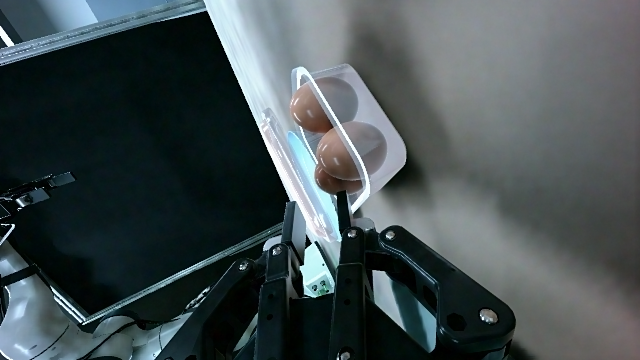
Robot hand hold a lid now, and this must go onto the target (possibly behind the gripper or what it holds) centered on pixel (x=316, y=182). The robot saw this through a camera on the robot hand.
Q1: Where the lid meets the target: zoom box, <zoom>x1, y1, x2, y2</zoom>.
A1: <zoom>200, 40, 410, 250</zoom>
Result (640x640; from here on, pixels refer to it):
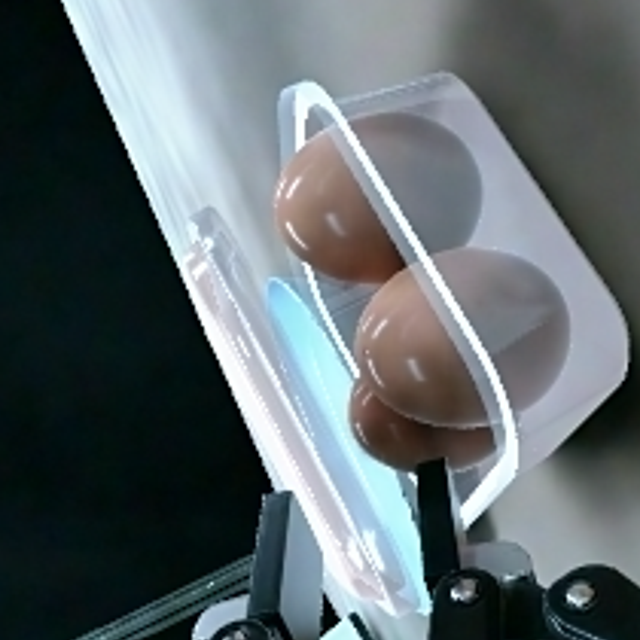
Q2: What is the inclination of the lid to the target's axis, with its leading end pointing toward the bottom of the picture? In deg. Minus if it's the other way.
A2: -2.5
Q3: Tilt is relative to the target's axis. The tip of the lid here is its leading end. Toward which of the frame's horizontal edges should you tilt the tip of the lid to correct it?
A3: Toward the bottom edge
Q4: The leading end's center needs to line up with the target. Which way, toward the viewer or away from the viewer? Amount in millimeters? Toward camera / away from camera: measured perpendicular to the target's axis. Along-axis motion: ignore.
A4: Unclear from this view: somewhere between 5 mm toward and 13 mm away. A closer look or another angle would help.
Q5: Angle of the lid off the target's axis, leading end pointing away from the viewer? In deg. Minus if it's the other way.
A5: -3.0
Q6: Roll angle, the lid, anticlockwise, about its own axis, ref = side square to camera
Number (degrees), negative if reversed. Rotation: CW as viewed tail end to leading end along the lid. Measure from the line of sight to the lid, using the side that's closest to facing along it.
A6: 5.8
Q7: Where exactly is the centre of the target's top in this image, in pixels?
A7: (353, 433)
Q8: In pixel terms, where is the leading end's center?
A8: (308, 422)
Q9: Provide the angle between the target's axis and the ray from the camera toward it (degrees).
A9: 79.2
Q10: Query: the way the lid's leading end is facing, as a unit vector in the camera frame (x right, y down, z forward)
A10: [0.88, -0.46, 0.15]
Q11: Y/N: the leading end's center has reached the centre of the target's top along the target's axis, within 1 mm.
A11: No
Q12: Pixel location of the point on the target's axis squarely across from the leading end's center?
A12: (320, 448)
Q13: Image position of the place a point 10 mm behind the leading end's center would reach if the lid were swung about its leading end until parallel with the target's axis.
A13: (274, 438)
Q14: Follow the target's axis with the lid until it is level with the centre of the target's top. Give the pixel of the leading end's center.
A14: (341, 407)
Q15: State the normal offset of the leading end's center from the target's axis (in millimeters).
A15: 8
